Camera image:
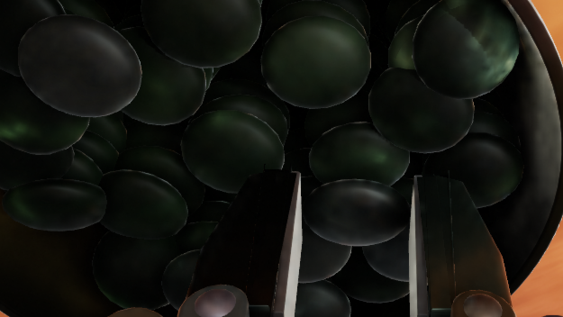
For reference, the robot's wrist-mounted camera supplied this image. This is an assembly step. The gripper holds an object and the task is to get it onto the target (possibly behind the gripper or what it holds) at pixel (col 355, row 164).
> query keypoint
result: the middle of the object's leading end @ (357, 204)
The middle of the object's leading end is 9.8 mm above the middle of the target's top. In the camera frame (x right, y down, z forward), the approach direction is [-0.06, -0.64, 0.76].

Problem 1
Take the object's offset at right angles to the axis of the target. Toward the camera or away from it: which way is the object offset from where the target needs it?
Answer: Away

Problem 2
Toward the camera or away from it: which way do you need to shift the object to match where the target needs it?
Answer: Toward

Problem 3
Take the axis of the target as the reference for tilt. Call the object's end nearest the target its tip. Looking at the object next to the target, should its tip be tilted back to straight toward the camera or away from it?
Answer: Its tip should be tilted back away from the camera.
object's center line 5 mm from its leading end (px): (356, 226)
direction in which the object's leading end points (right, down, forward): [-0.02, -0.84, 0.54]
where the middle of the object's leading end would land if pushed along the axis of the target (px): (357, 172)
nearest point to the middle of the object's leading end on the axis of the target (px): (354, 196)
